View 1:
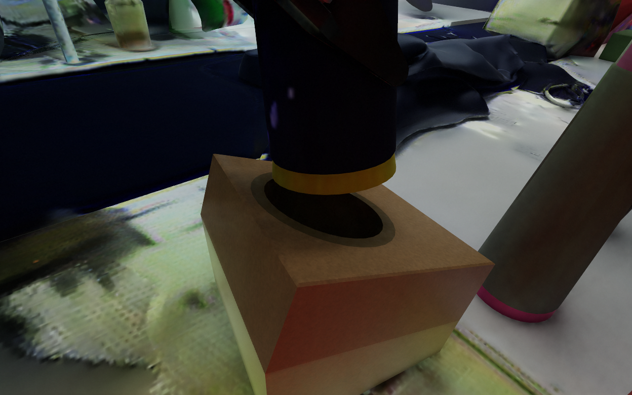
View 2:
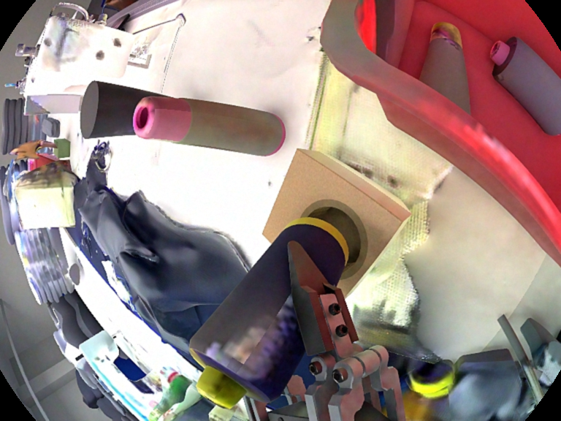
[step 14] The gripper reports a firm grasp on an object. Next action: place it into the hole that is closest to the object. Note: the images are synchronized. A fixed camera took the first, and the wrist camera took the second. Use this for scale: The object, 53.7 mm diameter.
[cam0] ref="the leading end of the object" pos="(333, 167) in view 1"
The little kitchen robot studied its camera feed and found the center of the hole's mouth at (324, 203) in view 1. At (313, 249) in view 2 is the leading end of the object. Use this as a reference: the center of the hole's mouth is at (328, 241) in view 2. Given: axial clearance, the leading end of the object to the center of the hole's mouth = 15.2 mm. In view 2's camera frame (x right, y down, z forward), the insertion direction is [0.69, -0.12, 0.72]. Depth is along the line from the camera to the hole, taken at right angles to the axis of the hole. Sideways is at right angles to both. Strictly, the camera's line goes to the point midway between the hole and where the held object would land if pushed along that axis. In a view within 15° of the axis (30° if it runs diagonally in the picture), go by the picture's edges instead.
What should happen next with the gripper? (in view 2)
Tilt the object's rear end 22° toward the top of the picture and 5° to the far side, pivoting on its leading end. Move the object 0.9 mm toward the top of the picture and 5.4 mm to the near side. Then push it straight in.
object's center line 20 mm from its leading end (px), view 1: (330, 122)
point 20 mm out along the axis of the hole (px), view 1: (339, 161)
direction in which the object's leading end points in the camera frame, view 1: [0.07, 0.89, 0.45]
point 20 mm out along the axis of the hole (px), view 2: (314, 247)
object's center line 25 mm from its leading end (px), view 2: (300, 270)
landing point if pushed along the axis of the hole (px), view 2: (324, 244)
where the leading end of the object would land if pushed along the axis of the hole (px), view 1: (322, 198)

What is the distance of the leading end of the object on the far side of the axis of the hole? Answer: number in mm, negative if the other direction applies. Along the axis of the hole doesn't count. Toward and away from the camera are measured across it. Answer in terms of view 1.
+5.2

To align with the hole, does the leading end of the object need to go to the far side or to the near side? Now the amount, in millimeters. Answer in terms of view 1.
5.2 mm to the near side
